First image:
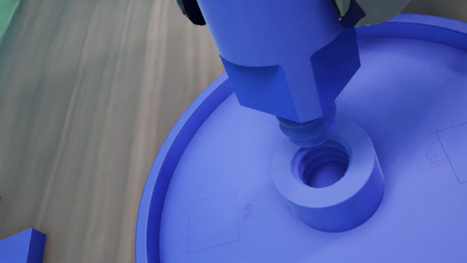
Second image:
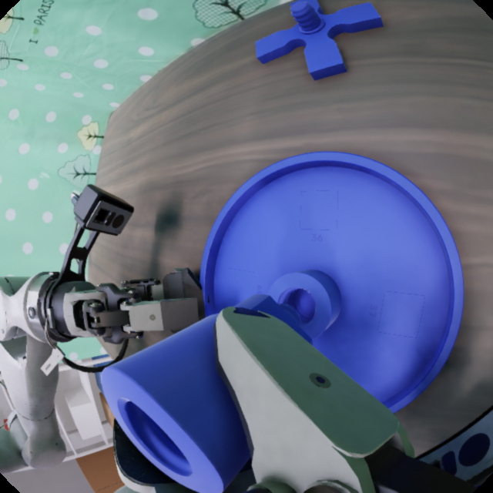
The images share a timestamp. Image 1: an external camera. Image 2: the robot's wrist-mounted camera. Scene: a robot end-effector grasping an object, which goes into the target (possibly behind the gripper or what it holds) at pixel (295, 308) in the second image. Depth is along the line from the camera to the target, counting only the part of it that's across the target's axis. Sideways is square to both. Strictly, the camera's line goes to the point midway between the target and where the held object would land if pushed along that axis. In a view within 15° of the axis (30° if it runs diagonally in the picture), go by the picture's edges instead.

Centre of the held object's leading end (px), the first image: [310, 132]
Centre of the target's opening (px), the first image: [320, 160]
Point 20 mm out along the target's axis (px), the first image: [306, 133]
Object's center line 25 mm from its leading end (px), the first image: [297, 83]
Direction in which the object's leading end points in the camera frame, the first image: [0.31, 0.69, 0.66]
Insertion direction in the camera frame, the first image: [0.41, 0.56, 0.72]
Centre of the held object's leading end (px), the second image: [284, 318]
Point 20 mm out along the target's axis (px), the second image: [280, 316]
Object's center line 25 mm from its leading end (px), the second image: [265, 338]
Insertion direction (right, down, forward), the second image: [0.60, 0.02, 0.80]
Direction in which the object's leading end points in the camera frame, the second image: [0.49, -0.10, 0.87]
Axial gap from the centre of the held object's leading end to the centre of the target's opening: 17.7 mm
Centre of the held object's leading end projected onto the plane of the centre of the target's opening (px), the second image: [298, 310]
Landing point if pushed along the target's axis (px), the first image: [322, 156]

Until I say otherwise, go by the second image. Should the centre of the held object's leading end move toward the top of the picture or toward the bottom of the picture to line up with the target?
Up

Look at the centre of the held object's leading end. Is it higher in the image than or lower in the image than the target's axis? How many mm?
2.0 mm lower

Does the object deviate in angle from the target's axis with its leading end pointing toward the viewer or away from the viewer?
Away

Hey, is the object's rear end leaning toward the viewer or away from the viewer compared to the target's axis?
Toward

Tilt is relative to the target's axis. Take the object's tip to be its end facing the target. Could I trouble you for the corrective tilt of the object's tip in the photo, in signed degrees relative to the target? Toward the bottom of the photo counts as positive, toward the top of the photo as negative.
+9.8°

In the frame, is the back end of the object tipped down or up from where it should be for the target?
down

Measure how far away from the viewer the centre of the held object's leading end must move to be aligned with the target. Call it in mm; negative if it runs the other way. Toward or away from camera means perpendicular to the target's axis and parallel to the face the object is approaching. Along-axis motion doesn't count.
+0.6
